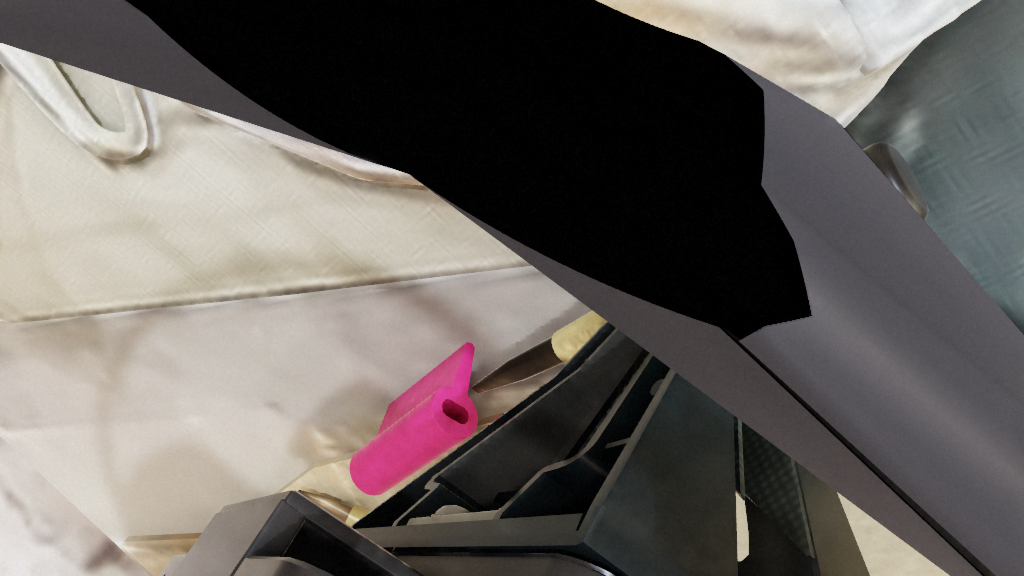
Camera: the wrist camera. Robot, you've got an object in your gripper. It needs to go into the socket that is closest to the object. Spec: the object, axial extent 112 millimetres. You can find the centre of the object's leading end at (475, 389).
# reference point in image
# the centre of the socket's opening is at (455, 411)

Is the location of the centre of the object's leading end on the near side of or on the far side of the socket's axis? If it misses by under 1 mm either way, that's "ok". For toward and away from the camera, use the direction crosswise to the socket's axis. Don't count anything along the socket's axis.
far side

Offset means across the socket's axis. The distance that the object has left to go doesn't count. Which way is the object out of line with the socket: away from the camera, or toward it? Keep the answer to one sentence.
It is out of line away from the camera.

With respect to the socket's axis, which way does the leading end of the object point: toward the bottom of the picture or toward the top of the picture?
up

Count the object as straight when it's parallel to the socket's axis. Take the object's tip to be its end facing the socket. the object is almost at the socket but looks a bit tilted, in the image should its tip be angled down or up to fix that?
its tip should be angled down.

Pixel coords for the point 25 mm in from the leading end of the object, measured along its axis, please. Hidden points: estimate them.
(542, 356)

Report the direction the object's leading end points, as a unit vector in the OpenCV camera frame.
[-0.67, 0.41, 0.62]

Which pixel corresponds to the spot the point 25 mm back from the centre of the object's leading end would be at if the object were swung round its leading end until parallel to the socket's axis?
(536, 346)

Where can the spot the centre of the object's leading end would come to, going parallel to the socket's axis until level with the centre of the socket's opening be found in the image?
(462, 399)
